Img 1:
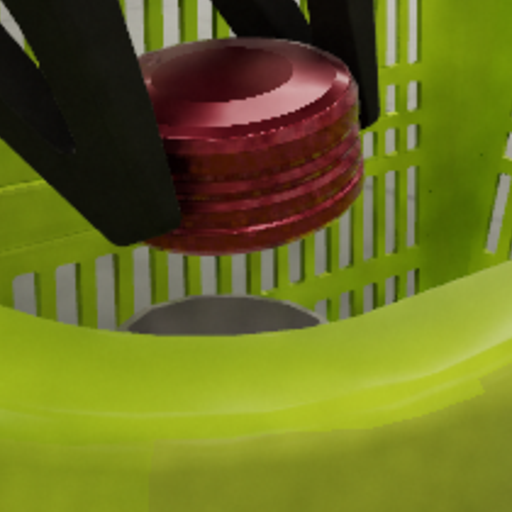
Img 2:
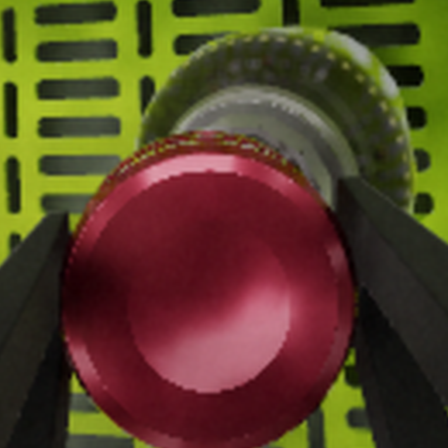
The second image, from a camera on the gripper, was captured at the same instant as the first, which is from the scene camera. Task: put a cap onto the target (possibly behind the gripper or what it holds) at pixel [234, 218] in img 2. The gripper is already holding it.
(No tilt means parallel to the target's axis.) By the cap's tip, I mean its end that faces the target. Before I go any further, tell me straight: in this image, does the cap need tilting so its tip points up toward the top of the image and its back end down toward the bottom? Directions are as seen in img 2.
Yes
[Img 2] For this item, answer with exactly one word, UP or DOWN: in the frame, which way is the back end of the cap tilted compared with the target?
UP
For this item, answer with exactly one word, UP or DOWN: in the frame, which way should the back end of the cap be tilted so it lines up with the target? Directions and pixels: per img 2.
DOWN
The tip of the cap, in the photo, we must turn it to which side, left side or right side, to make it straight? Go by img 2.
right
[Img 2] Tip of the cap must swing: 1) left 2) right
2
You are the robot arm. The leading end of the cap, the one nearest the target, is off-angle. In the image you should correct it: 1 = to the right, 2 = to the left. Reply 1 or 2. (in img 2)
1
